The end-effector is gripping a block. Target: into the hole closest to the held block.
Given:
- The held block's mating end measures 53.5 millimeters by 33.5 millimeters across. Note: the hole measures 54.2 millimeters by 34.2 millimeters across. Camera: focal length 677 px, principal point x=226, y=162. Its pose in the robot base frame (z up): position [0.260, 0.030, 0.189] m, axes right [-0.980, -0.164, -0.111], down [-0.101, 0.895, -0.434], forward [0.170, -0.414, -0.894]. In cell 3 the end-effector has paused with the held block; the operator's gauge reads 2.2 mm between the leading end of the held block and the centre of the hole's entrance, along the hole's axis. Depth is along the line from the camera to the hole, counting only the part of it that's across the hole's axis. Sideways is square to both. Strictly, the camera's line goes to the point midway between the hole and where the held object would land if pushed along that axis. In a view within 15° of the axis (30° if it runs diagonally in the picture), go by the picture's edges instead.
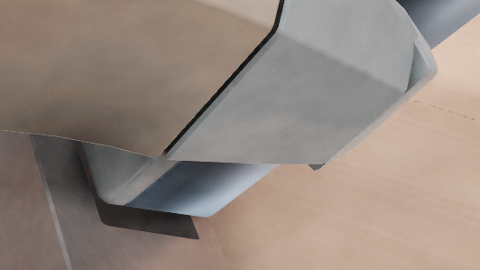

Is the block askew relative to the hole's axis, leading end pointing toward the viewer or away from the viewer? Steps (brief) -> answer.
If it were straight, the block would be seen about 62° from end-on
It's seen about 58° from end-on
Its tail end leans 62 - 58 = 4° toward the viewer, so its leading end points away from the viewer
Answer: away
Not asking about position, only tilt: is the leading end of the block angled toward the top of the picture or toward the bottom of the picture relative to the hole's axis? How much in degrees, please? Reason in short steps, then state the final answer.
Leading end at x=123, y=124
10 mm back along its center line: x=149, y=100
If it were straight, that would be at x=151, y=101
The difference has a component of 2.2 px toward the top of the picture
At about 4.23 px/mm, that's 2.2 / 4.23 = 0.5 mm
Its tail end leans asin(0.5 / 10) = 3° that way, so its leading end points toward the bottom of the picture
Answer: 3° down
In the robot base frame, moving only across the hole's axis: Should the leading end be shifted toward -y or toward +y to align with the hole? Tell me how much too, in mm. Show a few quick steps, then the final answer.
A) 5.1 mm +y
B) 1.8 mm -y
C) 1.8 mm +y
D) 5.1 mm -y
Move toward the bottom of the picture ≈ 2.1 mm, along [-0.67, 0.53, -0.52]
Move away from the viewer ≈ -0.9 mm, along [-0.04, -0.73, -0.69]
y: 2.1 × 0.53 + -0.9 × -0.73 = 1.8 mm
Answer: C
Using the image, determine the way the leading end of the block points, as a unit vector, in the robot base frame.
[0.70, 0.41, -0.58]
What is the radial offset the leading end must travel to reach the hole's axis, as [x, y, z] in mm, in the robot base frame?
[-1.4, 1.8, -0.5]
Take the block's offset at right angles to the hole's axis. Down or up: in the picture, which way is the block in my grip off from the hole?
up
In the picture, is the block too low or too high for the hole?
It's too high in the picture.
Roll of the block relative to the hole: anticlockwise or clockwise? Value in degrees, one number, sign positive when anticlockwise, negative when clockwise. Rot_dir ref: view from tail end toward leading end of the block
-1
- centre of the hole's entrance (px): x=121, y=137
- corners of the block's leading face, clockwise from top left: x=42, y=27, x=142, y=63, x=202, y=220, x=97, y=206
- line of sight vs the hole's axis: 61°
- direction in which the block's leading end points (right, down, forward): [-0.69, 0.55, 0.47]
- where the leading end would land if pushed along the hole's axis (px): x=116, y=129
